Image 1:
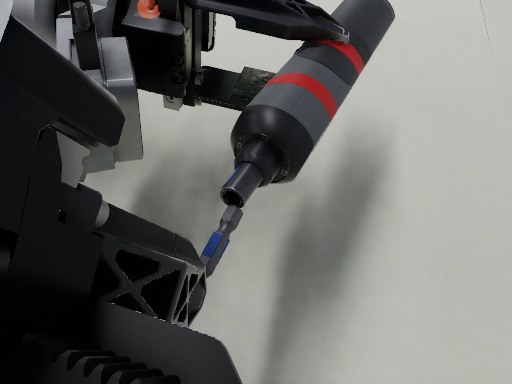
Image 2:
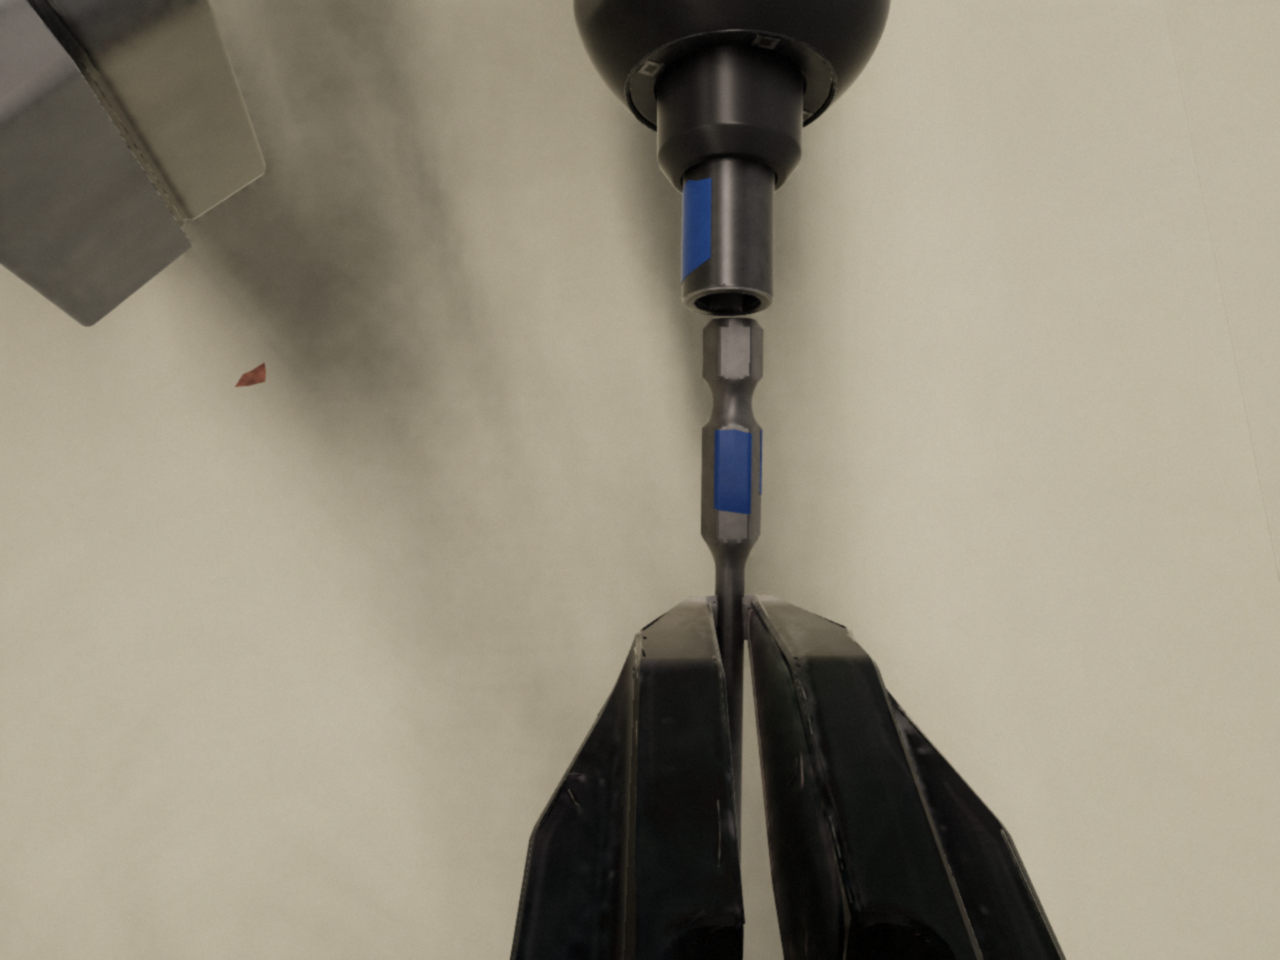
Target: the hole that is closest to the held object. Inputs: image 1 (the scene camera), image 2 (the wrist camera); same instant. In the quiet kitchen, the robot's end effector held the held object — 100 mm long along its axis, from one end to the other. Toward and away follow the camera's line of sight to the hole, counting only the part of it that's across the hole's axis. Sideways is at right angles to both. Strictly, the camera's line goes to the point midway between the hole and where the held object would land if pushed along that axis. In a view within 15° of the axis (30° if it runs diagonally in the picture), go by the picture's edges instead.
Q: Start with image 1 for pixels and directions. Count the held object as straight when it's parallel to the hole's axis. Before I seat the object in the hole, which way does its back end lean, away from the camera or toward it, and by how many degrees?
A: Away from the camera, by 8 degrees.
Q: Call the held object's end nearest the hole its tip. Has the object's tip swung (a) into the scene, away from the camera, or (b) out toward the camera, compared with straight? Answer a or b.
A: b
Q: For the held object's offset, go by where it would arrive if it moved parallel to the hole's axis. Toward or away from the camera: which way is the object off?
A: Away from the camera
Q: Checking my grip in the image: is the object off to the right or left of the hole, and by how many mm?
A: Right, 3.6 mm
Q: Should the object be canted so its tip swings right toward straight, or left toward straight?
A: Right
